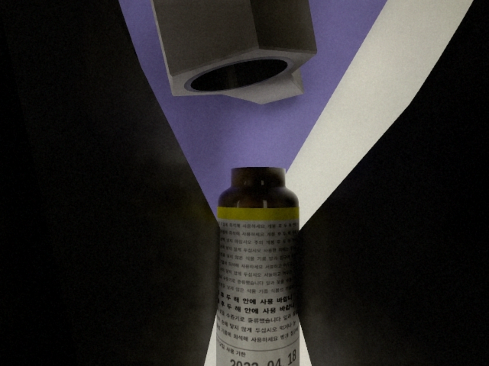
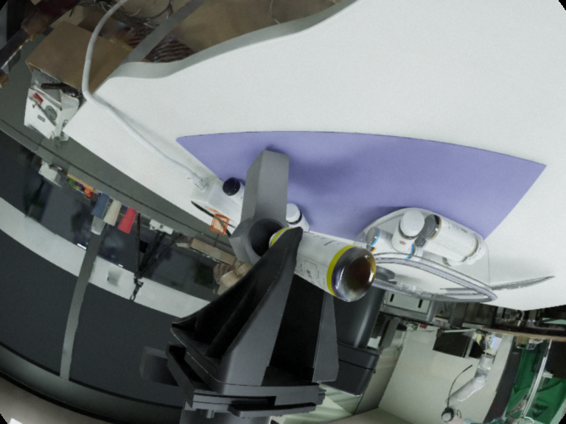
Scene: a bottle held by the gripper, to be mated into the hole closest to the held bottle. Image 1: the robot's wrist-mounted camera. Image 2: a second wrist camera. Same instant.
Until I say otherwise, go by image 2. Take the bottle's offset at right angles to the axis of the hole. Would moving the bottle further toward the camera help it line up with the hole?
No

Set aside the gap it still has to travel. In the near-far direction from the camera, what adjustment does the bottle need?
Move it farther from the camera.

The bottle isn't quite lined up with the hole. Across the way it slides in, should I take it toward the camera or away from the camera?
away

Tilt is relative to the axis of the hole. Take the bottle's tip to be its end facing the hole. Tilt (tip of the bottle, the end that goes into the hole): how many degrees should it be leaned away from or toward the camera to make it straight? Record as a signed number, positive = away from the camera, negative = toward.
7°

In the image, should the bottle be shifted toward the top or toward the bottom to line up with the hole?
Toward the top

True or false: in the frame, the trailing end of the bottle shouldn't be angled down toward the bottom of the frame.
True

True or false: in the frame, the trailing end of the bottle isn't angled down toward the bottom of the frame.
False

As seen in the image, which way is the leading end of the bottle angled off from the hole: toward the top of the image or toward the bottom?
top
